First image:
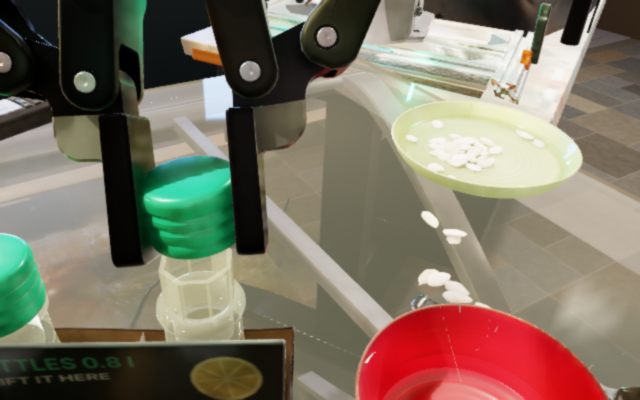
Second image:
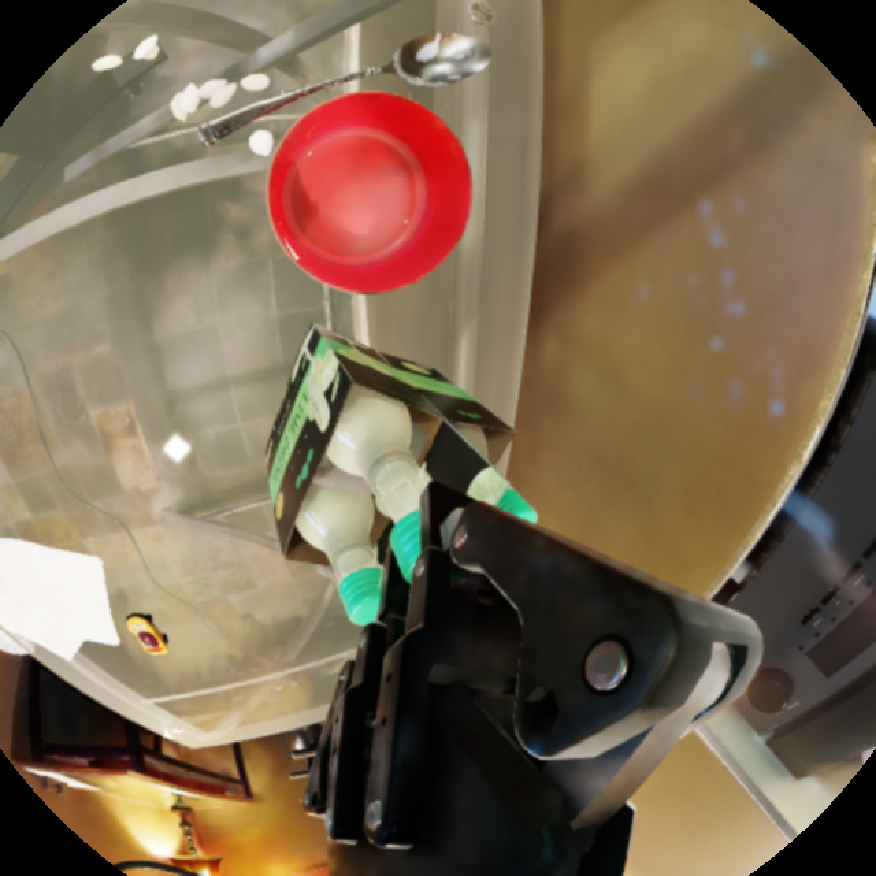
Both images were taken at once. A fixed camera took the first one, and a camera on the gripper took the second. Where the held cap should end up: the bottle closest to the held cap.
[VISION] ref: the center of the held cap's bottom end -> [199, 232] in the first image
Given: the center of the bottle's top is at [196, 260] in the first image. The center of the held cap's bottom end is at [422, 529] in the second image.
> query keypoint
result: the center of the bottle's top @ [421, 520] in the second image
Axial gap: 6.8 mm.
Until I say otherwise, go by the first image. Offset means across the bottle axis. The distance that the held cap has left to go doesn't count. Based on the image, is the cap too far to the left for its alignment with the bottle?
No

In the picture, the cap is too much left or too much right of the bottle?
Too much right

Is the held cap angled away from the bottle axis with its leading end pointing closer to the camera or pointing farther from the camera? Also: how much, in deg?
Closer, 4°

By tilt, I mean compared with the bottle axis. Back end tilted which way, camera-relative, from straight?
Away from the camera.

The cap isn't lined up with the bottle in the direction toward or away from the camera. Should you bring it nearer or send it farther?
Nearer
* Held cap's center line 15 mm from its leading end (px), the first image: [189, 184]
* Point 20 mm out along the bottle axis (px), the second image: [445, 557]
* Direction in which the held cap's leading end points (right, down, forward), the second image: [-0.37, -0.58, 0.73]
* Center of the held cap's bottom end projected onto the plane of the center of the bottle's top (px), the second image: [415, 517]
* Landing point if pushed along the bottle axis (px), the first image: [201, 251]

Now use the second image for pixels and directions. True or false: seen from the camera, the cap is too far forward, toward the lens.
True

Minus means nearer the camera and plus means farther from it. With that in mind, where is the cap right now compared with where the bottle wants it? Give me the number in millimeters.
-3 mm

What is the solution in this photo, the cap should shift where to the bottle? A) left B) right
B

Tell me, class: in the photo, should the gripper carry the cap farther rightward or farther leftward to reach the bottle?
It should carry it farther rightward.
